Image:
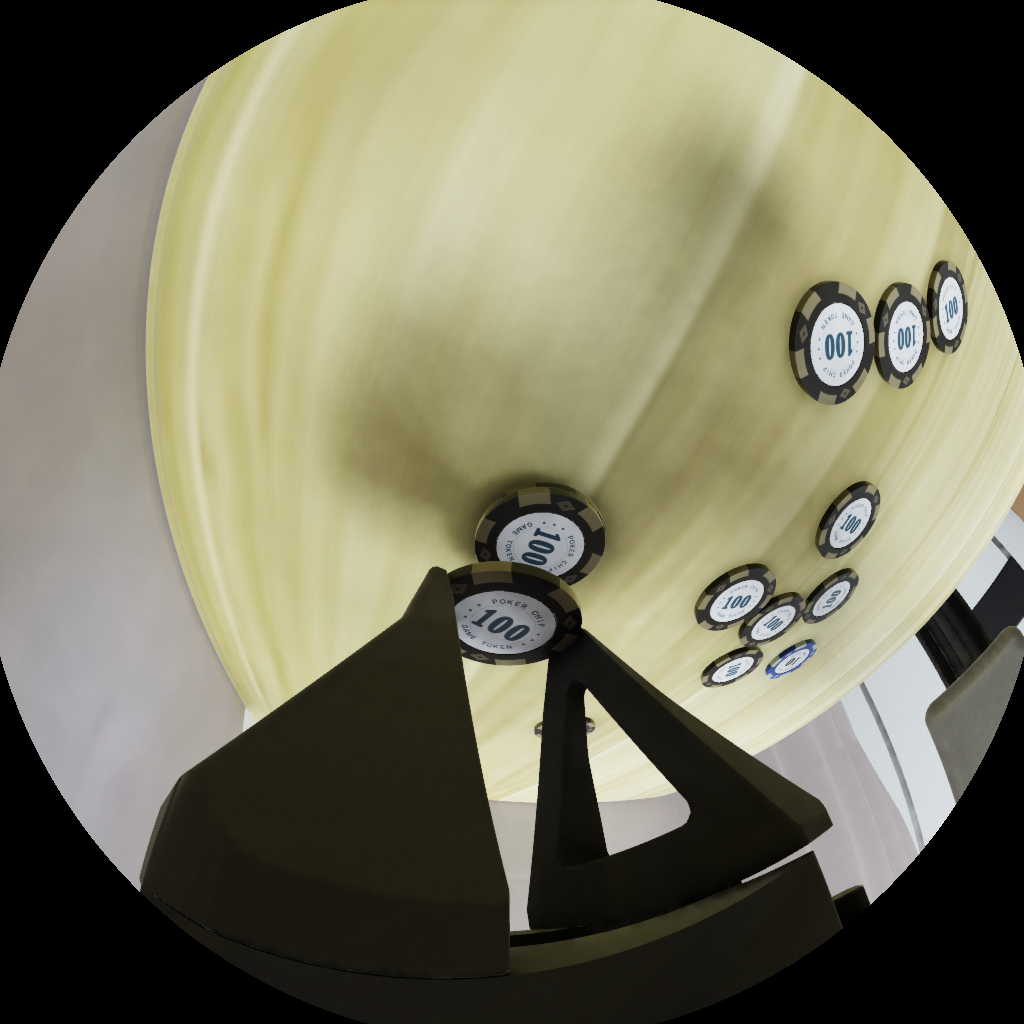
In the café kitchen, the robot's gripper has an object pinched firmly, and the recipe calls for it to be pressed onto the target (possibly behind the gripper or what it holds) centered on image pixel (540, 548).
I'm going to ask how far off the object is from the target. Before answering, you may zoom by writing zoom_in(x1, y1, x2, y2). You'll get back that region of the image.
zoom_in(290, 350, 650, 710)
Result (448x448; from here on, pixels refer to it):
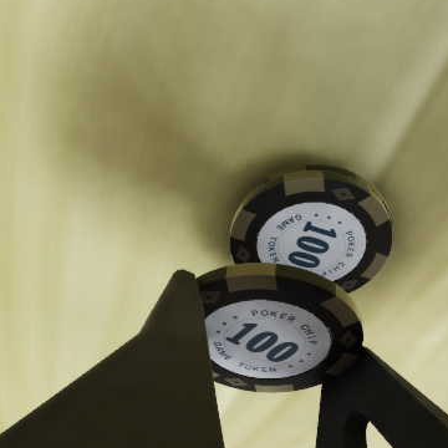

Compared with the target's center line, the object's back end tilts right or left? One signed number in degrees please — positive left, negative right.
+2

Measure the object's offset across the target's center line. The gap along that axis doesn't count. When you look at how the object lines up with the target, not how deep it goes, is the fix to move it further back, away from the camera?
No
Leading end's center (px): (265, 331)
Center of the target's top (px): (311, 247)
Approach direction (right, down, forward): [0.00, -0.58, 0.82]
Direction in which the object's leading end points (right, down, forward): [0.04, -0.58, 0.81]
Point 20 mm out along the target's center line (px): (316, 309)
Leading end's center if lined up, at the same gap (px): (318, 324)
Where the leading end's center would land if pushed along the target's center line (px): (267, 254)
